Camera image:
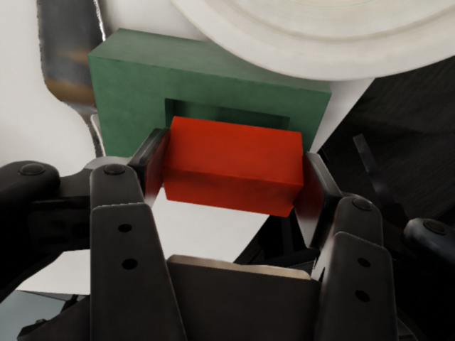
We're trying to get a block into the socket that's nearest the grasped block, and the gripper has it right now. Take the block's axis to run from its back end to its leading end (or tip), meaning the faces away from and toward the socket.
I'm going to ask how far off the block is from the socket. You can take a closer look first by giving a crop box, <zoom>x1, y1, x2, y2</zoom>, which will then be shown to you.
<zoom>100, 0, 350, 250</zoom>
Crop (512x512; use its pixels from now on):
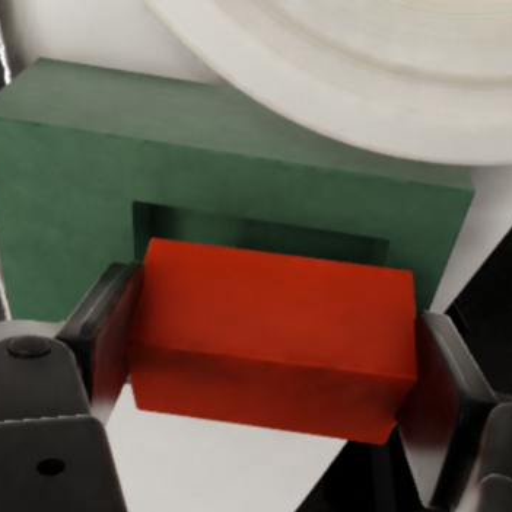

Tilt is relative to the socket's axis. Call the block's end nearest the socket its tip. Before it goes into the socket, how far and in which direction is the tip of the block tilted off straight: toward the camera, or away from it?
13° toward the camera

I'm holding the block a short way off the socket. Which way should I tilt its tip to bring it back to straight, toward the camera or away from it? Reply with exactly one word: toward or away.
away

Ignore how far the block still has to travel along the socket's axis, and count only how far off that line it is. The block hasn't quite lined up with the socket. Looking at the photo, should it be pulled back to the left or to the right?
It should be pulled back to the left.

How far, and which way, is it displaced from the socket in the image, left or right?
6 mm right

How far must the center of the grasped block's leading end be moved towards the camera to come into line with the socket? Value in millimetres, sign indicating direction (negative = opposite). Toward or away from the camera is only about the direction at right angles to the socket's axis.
-3

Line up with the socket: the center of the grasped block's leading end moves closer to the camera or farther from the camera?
Farther

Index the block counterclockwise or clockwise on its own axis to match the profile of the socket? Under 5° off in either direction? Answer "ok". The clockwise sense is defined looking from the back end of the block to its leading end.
ok

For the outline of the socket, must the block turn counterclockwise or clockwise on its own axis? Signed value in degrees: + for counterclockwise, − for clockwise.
-1
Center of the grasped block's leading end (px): (275, 293)
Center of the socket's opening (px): (253, 277)
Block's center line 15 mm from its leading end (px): (269, 344)
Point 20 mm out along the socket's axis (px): (245, 327)
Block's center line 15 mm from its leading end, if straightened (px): (271, 334)
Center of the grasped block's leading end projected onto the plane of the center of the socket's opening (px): (278, 271)
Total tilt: 13°
